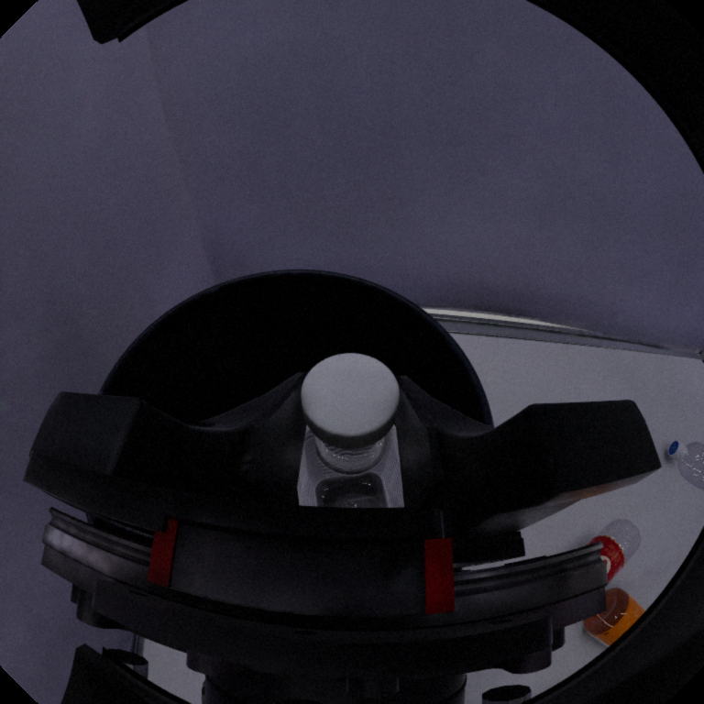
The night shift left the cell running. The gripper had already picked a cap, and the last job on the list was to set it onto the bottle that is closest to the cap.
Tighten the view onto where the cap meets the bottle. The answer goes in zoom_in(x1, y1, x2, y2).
zoom_in(270, 330, 450, 510)
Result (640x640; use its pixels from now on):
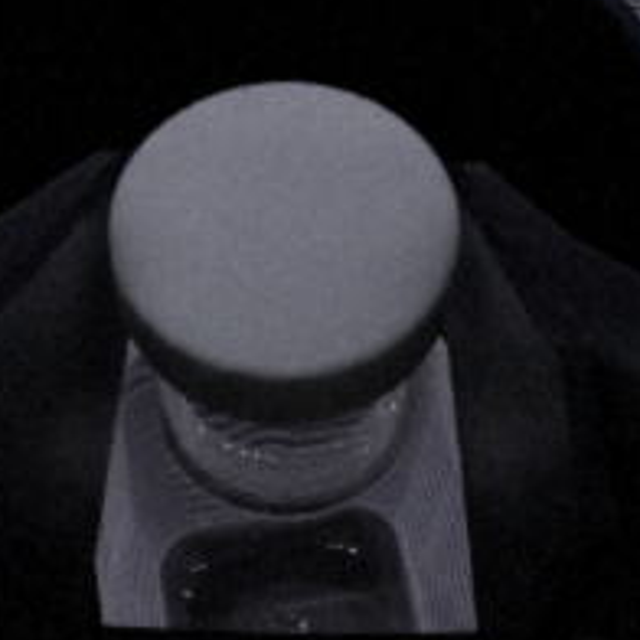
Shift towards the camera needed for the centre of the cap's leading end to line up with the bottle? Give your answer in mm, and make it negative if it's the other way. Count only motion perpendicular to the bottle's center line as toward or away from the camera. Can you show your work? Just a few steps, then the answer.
Bottom at [285, 272], bottle at [282, 348]
Gap along the axis ≈ 32.1 mm
Pushed straight on, it lands at [288, 379]
Its miss has a component of 30.9 px nearer to the camera
Scale that way ≈ 6.29 px/mm
Offset = 30.9 / 6.29 = 4.9 mm
So: -4.9
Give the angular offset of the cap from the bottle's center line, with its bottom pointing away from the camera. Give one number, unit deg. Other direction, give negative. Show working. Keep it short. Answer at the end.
Bottom at [285, 272]
10 mm back along its center line: [283, 226]
If it were straight, that would be at [284, 229]
The difference has a component of 2.4 px further from the camera
At about 7.67 px/mm, that's 2.4 / 7.67 = 0.3 mm
Its upper end leans asin(0.3 / 10) = 2° that way, so its bottom points nearer to the camera
So: -2
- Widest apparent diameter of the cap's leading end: 333 px
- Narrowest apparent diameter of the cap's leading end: 285 px
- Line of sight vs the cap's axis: 31°
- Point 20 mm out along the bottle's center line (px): [279, 283]
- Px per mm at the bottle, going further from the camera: 6.2
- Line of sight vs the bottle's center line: 25°
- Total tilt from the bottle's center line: 2°
